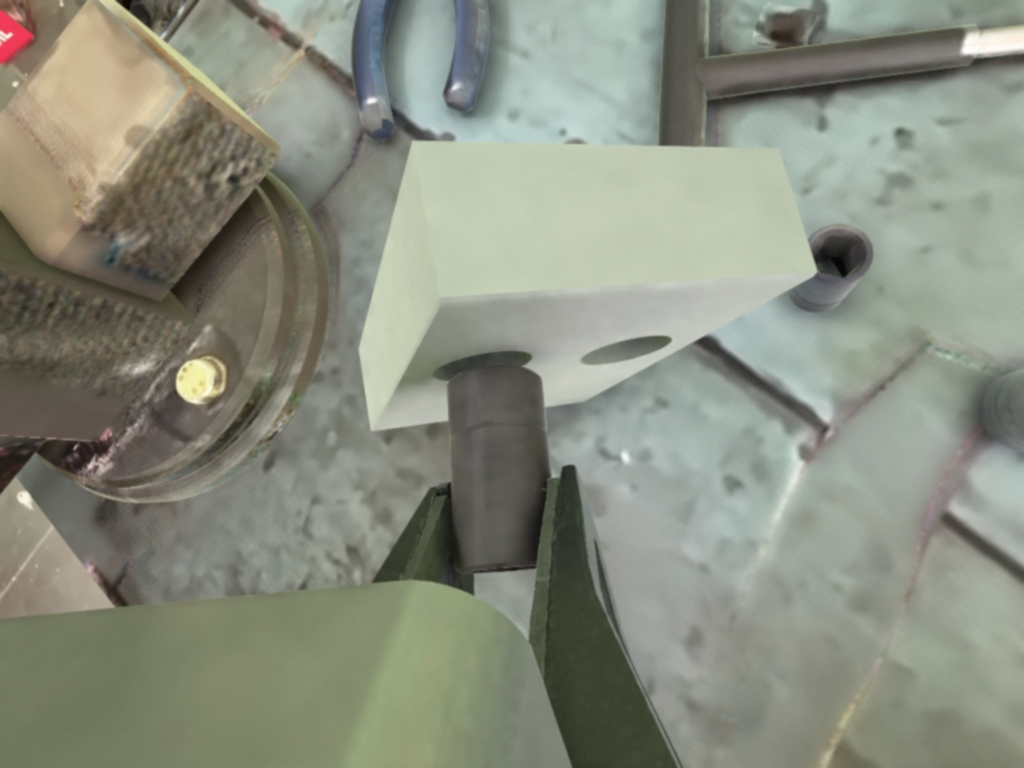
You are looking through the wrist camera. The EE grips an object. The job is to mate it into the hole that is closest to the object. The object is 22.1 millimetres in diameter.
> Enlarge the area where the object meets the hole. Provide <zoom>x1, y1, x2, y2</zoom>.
<zoom>350, 220, 710, 580</zoom>
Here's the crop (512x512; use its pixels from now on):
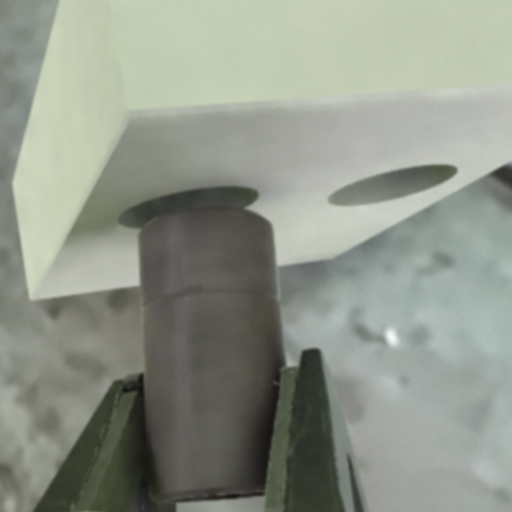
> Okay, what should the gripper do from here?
Tilt the object's rear end 7° right and 8° farther from the camera, pivoting on its leading end. Move the object 2.1 mm left and 2.3 mm farther from the camera. Then slide it straight in.
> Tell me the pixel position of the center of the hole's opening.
x=188, y=208
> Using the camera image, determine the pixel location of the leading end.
x=205, y=228
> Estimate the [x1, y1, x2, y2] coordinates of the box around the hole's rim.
[117, 186, 259, 229]
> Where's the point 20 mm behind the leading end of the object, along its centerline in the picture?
x=213, y=348
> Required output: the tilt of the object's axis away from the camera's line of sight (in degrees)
70
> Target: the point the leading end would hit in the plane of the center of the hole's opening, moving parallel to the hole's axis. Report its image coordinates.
x=200, y=203
